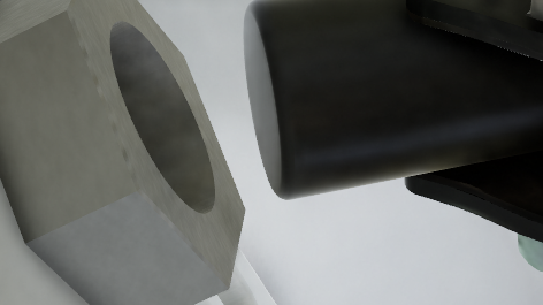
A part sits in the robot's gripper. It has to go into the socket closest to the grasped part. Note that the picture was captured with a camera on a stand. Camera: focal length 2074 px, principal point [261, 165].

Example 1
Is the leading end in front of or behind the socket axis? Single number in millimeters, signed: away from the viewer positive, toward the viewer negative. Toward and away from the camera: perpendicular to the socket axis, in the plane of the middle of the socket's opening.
-4.3
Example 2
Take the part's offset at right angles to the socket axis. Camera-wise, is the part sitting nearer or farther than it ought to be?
nearer
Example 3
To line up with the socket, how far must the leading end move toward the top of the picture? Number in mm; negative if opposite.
+5.7
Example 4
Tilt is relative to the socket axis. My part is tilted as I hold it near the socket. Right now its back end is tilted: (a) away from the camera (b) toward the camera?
a
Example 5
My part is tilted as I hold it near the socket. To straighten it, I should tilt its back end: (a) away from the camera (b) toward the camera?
b
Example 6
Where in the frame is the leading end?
[261, 101]
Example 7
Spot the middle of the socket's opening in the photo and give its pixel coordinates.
[163, 116]
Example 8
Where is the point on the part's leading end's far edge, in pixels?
[247, 96]
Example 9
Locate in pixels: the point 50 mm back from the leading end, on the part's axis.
[499, 63]
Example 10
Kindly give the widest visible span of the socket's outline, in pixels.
212 px
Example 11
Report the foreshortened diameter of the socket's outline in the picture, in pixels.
58 px
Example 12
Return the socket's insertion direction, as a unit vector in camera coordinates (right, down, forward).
[-0.88, 0.41, 0.24]
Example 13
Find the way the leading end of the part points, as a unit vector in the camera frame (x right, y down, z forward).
[-0.98, 0.16, -0.13]
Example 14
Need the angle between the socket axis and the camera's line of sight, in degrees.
74°
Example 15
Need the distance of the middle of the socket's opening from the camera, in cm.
42.9 cm
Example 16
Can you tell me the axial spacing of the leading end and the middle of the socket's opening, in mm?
21.1 mm
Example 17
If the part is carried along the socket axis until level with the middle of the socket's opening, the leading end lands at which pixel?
[170, 144]
